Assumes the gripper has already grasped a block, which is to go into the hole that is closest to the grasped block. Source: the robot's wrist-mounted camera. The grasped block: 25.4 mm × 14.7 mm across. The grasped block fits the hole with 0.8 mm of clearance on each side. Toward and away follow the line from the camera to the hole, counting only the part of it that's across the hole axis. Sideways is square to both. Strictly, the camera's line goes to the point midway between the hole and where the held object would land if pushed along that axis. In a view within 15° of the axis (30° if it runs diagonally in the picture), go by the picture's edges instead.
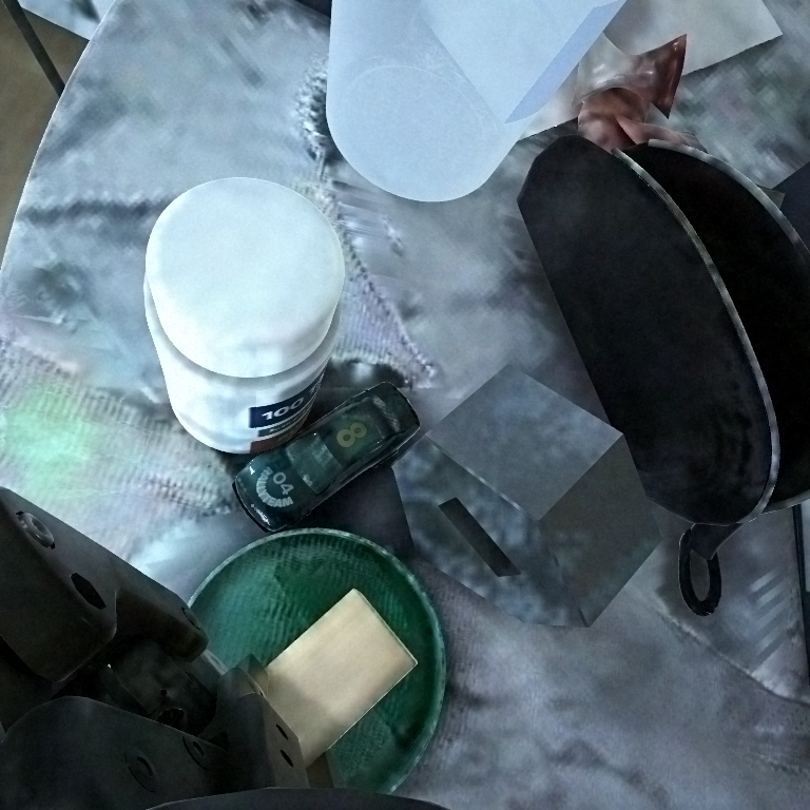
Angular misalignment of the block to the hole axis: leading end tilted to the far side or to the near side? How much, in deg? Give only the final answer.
11° to the near side
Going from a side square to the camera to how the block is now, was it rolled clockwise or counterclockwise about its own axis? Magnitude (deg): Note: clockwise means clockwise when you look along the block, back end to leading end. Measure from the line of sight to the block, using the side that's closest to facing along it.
5° counterclockwise
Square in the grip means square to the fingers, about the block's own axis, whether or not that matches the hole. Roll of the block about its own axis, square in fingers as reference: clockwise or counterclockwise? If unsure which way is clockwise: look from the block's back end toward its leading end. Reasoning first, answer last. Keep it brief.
Across its leading end, its midline runs from [357, 589] to [417, 663]
Square in the fingers, that would run from [357, 590] to [416, 661]
So it's rolled about 19° counterclockwise
Answer: Counterclockwise
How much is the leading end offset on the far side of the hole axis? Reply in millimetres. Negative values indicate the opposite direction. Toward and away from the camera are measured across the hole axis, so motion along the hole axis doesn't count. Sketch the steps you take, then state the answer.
Leading end at [386, 625], hole at [477, 538]
Gap along the axis ≈ 32.9 mm
Pushed straight in, it lands at [468, 545]
Its miss has a component of 12.0 px to the far side
Scale that way ≈ 1.14 px/mm
Offset = 12.0 / 1.14 = 10.5 mm
Answer: 10.5
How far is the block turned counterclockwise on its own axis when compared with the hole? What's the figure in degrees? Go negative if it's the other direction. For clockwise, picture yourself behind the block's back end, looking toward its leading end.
15
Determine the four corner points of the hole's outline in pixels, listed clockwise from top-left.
[437, 505], [456, 496], [522, 574], [497, 577]
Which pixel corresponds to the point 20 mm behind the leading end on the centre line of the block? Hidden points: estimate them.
[330, 677]
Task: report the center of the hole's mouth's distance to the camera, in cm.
17.8 cm
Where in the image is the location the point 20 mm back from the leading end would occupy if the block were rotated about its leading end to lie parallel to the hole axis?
[331, 680]
